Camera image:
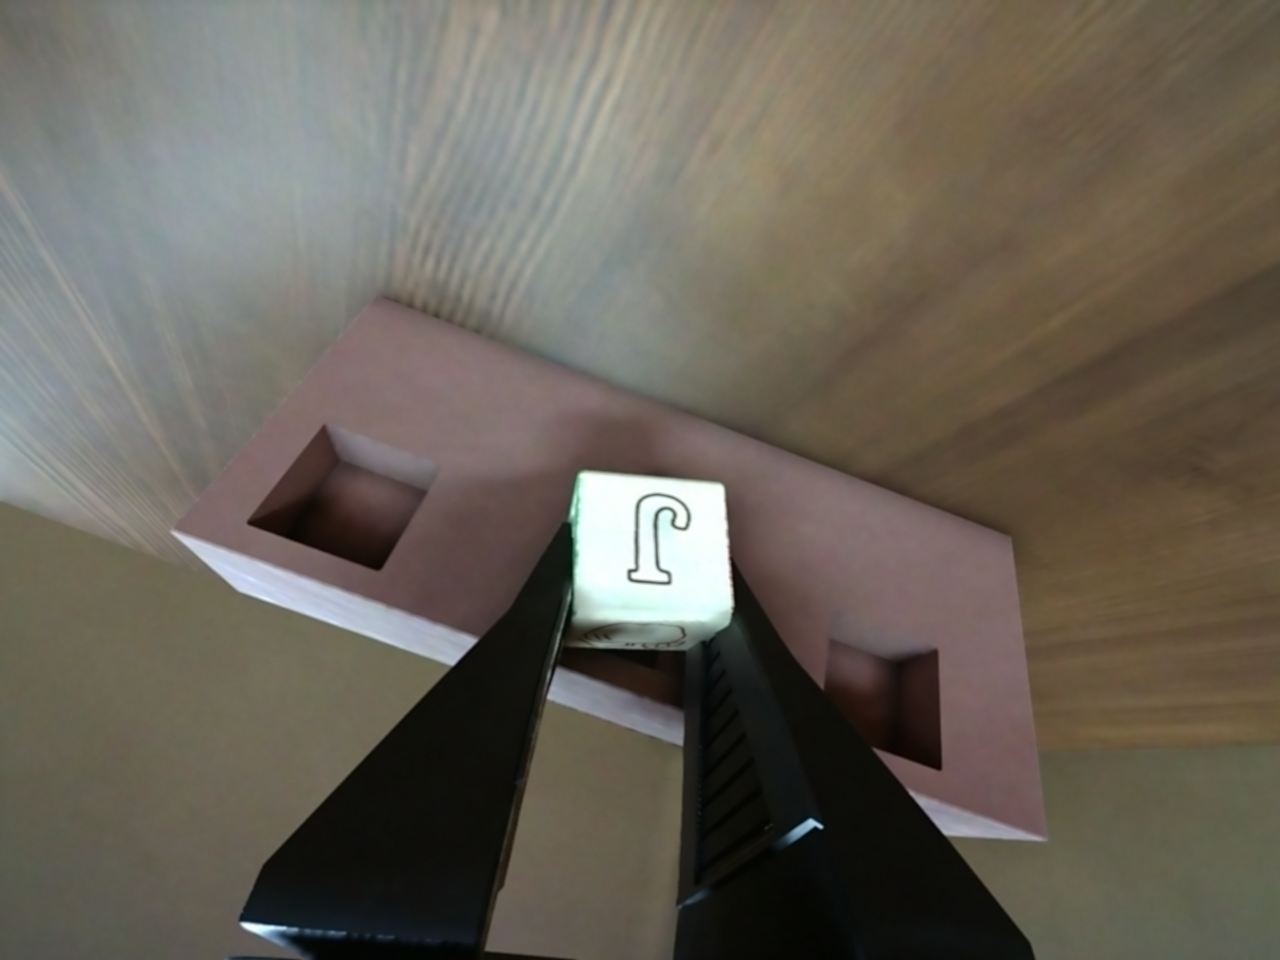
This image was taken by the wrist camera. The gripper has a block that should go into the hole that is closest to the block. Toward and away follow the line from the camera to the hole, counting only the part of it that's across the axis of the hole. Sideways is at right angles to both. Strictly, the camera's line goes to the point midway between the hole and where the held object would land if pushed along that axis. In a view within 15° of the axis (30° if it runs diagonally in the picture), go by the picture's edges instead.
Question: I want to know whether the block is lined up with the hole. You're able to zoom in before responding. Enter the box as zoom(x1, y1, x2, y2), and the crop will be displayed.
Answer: zoom(460, 470, 730, 740)
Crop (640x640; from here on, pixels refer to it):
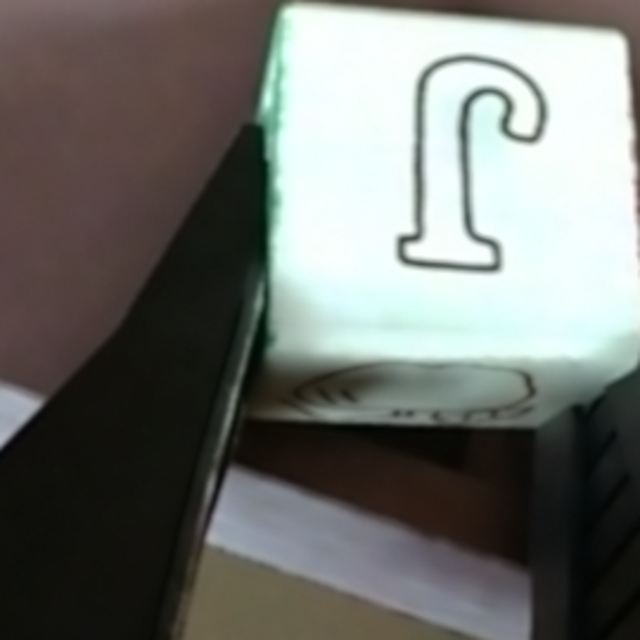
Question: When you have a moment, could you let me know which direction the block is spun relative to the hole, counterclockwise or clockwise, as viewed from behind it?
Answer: Counterclockwise
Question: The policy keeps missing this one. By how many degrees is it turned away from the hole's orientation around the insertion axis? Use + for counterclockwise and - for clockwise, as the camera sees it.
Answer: 17°
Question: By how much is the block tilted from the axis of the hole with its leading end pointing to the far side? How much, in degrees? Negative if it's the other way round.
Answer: 4
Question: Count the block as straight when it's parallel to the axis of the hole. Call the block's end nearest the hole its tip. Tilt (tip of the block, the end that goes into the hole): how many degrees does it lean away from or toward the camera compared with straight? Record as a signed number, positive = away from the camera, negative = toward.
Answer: 4°
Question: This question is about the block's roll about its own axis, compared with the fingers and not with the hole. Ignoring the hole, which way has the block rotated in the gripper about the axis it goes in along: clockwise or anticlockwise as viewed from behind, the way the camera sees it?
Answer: anticlockwise
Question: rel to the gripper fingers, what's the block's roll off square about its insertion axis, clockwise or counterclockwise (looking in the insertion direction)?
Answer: counterclockwise
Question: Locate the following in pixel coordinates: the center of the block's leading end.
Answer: (397, 273)
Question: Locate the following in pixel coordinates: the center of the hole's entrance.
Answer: (388, 287)
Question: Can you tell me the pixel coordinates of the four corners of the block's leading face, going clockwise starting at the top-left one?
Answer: (254, 126), (537, 146), (550, 430), (236, 420)
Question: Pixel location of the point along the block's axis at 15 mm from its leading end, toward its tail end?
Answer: (427, 226)
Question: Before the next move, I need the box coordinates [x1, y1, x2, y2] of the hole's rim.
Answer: [189, 111, 560, 485]
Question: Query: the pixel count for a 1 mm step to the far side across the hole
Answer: 9.2
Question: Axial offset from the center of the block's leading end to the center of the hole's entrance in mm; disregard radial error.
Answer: 4.0 mm
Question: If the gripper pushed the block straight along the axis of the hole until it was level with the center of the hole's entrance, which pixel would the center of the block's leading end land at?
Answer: (389, 286)
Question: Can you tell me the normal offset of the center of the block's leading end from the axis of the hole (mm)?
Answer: 0.2
